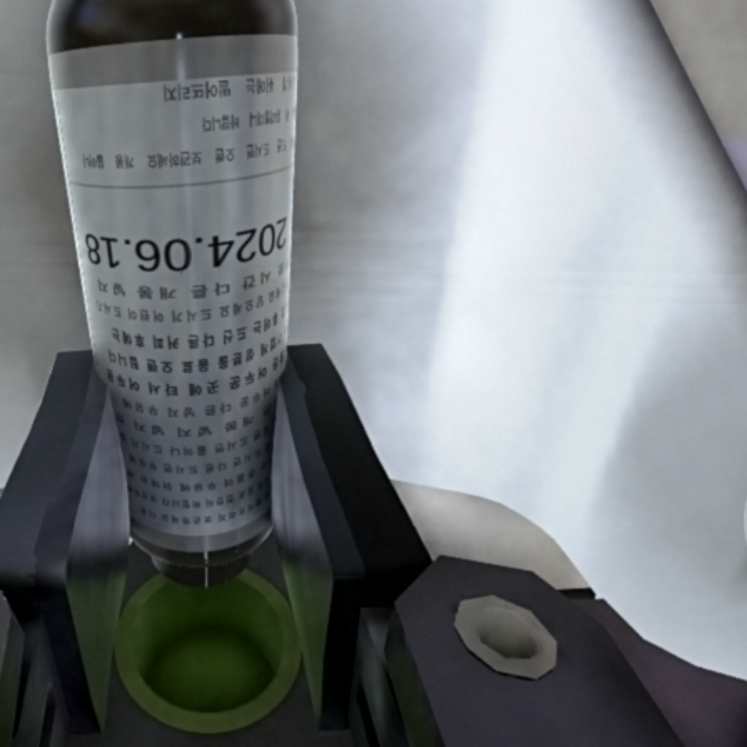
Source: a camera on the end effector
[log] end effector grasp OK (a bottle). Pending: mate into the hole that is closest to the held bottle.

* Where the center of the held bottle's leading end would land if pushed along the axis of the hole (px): [205, 616]

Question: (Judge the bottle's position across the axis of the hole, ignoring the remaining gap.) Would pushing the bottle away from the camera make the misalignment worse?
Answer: Yes

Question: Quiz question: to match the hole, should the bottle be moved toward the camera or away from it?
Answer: Toward it
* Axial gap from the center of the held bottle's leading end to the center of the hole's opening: 17.1 mm

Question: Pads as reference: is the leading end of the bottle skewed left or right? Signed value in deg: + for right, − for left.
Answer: 1
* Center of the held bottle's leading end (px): [201, 544]
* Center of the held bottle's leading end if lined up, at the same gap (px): [202, 561]
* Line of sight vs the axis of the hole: 35 degrees
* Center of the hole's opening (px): [206, 634]
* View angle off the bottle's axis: 44 degrees
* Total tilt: 0 degrees
